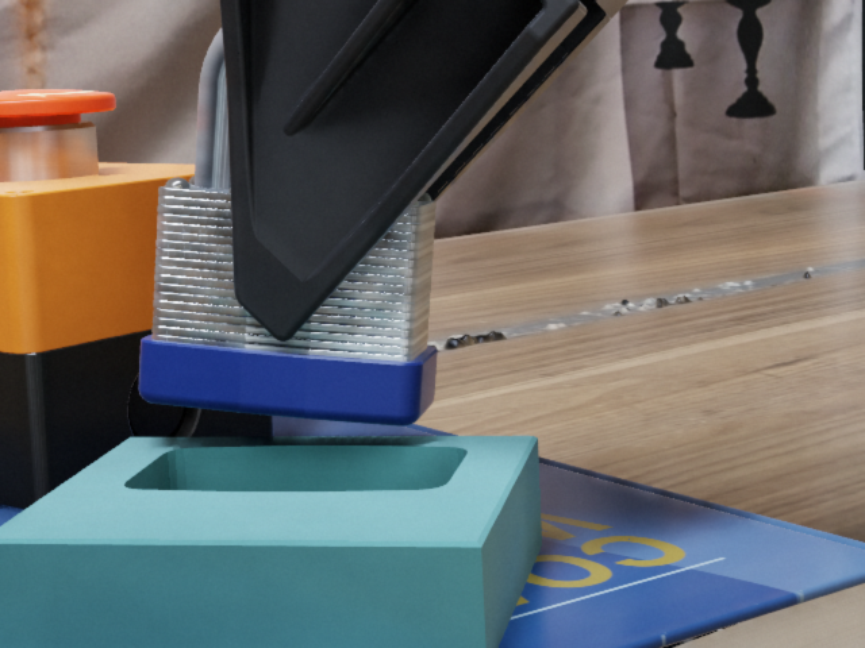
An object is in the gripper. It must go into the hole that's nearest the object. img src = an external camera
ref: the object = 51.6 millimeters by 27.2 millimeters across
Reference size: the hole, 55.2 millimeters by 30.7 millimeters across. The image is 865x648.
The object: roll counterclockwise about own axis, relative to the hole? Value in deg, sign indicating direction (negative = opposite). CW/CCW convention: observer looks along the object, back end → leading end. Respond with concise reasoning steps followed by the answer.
Across its leading end, its midline runs from x=154, y=393 to x=425, y=418
Matched to the hole, that would run from x=155, y=392 to x=424, y=418
So it's rolled about 2° counterclockwise
=> 2
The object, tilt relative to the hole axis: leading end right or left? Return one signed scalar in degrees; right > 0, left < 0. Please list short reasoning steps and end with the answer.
Leading end at x=288, y=405
10 mm back along its center line: x=291, y=352
If it were straight, that would be at x=284, y=352
The difference has a component of 6.4 px right
At about 5.48 px/mm, that's 6.4 / 5.48 = 1.2 mm
Its back end leans asin(1.2 / 10) = 7° that way, so its leading end points left
=> -7
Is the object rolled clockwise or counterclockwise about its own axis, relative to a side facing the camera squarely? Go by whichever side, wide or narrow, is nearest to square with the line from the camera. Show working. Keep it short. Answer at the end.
Across its leading end, its midline runs from x=154, y=393 to x=425, y=418
Square to the camera, that would run from x=147, y=398 to x=427, y=412
So it's rolled about 13° clockwise
=> Clockwise
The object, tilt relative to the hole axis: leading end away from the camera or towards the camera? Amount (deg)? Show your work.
If it were straight, the object would be seen about 78° from end-on
It's seen about 80° from end-on
Its back end leans 80 - 78 = 2° away from the camera, so its leading end points towards the camera
=> Towards, 2 degrees
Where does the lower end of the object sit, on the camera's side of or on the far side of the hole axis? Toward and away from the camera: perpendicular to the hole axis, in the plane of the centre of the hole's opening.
Far side
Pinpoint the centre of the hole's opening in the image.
x=298, y=467
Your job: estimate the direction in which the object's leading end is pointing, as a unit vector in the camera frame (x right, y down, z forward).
[-0.06, 0.99, 0.13]
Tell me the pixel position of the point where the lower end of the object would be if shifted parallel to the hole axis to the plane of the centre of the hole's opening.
x=290, y=434
